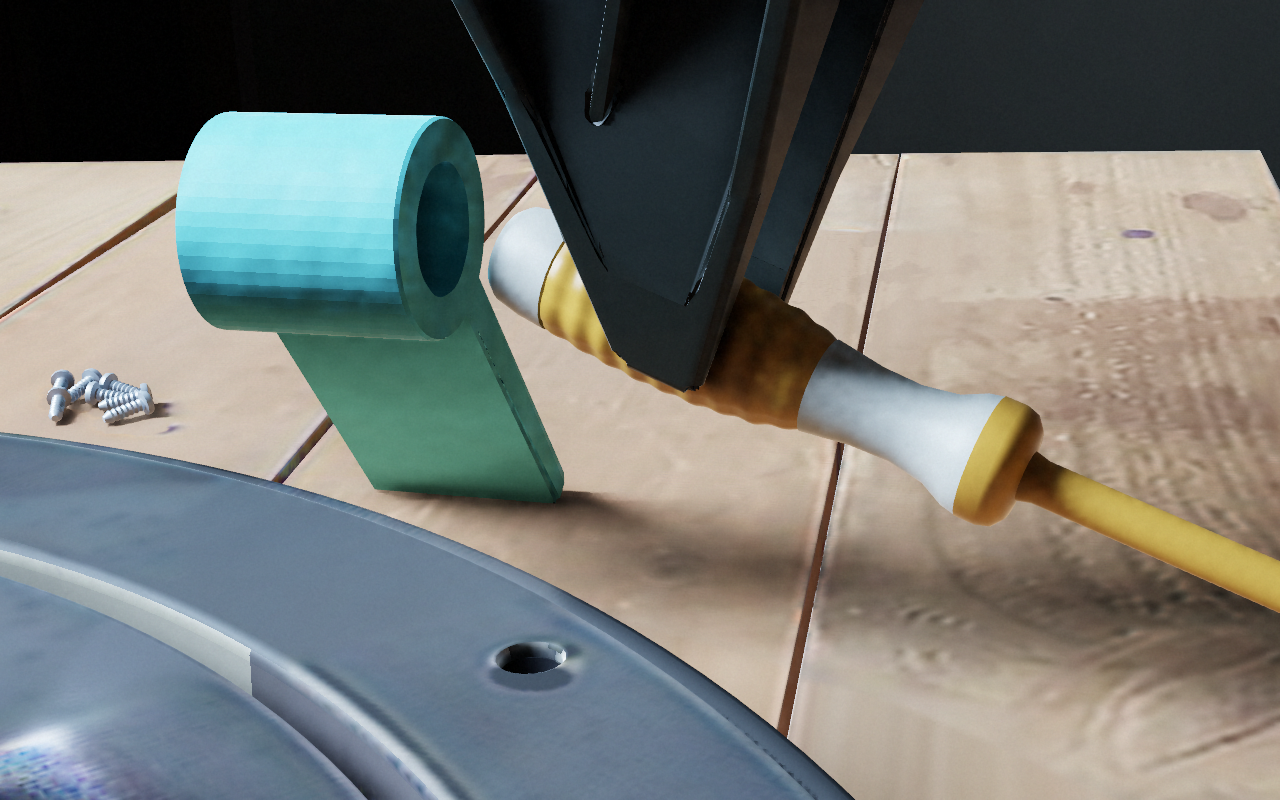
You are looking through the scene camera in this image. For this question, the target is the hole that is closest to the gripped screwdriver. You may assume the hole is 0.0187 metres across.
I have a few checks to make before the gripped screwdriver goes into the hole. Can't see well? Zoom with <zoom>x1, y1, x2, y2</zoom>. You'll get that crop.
<zoom>210, 0, 920, 710</zoom>
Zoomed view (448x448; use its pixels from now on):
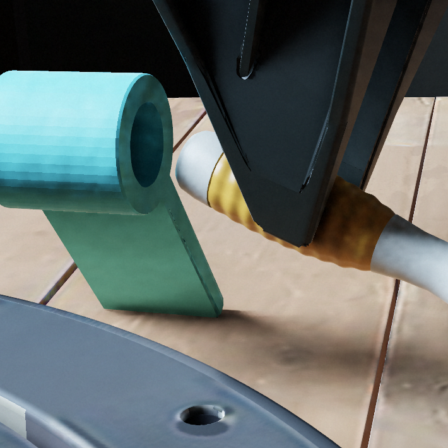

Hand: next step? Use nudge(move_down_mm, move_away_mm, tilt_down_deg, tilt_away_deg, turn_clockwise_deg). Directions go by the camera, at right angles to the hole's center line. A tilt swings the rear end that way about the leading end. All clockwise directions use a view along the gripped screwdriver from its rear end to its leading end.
nudge(-2.3, 0.6, -20, 3, 0)
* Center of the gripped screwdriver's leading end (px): (186, 156)
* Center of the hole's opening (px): (147, 144)
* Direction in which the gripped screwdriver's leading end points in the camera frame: [-0.87, -0.39, 0.31]
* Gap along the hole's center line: 9.6 mm
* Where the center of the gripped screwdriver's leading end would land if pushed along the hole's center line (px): (146, 155)
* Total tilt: 20°
